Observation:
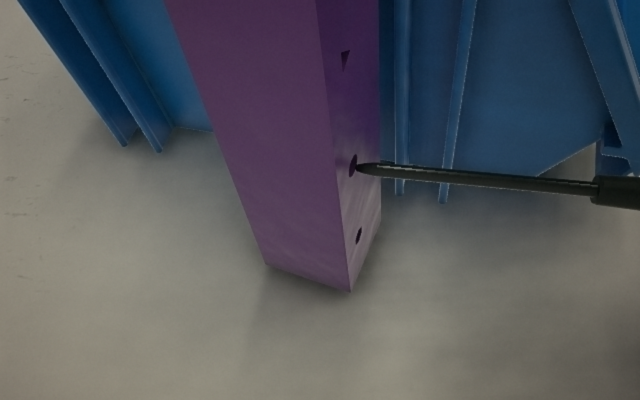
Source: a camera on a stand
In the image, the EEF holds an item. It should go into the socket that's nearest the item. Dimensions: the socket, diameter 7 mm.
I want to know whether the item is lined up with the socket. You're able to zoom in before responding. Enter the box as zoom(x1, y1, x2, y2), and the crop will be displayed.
zoom(310, 100, 430, 220)
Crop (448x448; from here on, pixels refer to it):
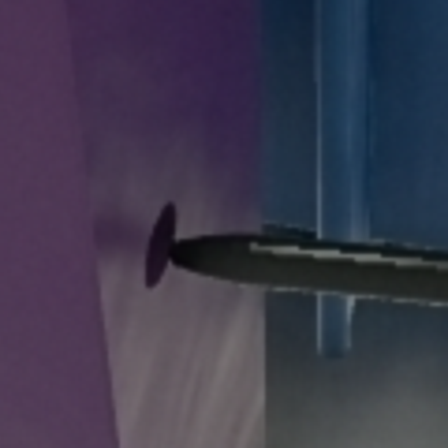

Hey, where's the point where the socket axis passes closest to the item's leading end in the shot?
[169, 247]

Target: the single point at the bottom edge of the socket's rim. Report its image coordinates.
[149, 289]

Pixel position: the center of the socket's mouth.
[161, 245]

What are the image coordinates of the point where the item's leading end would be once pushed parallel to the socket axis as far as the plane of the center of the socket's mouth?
[160, 250]

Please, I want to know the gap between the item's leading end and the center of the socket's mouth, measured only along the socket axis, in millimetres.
0.7

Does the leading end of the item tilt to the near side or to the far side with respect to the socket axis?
near side

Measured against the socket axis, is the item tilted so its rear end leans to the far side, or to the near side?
far side

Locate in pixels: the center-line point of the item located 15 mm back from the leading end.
[363, 270]

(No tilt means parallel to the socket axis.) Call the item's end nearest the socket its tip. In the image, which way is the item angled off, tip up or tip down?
Tip down

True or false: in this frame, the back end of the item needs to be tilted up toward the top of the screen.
False

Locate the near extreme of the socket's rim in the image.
[148, 242]

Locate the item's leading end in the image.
[168, 252]
